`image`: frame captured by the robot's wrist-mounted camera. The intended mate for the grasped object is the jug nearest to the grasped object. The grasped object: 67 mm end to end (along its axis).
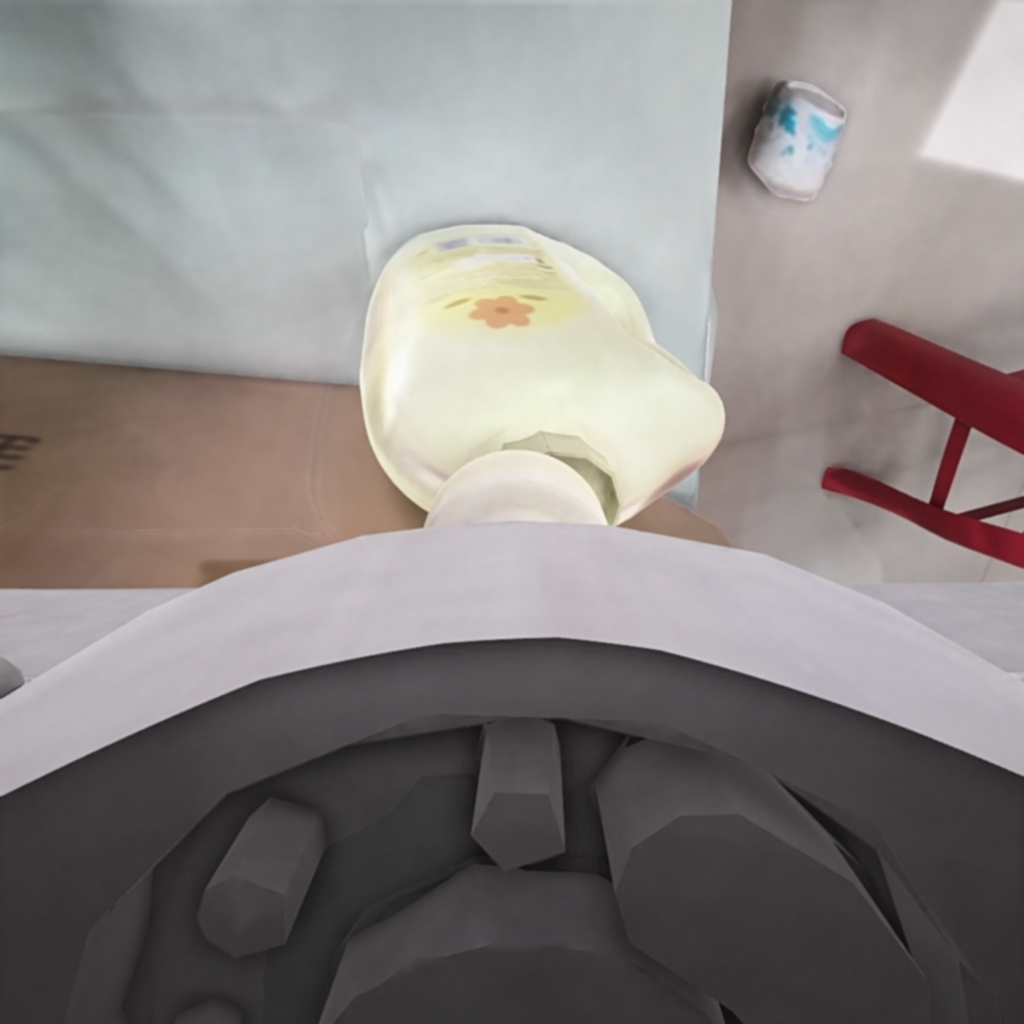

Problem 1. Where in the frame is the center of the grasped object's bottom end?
[515, 536]
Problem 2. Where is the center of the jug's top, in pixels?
[551, 515]
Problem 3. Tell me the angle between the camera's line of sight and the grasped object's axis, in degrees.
18°
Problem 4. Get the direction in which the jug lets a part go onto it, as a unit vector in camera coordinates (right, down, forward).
[-0.17, -0.57, 0.81]
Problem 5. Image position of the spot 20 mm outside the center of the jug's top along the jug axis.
[565, 550]
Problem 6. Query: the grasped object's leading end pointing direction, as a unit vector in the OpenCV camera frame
[0.01, -0.27, 0.96]
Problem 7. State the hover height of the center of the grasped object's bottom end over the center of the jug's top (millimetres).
15 mm
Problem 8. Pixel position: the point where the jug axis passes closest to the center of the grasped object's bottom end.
[561, 540]
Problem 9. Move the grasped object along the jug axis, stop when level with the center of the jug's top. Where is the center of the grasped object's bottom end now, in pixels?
[508, 511]
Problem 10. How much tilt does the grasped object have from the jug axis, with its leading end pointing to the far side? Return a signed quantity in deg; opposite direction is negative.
22
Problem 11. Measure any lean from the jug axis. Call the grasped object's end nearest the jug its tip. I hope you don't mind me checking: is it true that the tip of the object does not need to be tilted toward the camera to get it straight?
No
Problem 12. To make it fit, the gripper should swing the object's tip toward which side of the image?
Left
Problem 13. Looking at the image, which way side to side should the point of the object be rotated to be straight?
Left
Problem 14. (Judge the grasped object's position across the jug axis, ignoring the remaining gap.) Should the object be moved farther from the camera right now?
Yes
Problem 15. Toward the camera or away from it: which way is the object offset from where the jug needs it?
Toward
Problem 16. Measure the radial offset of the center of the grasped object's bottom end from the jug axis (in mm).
16 mm
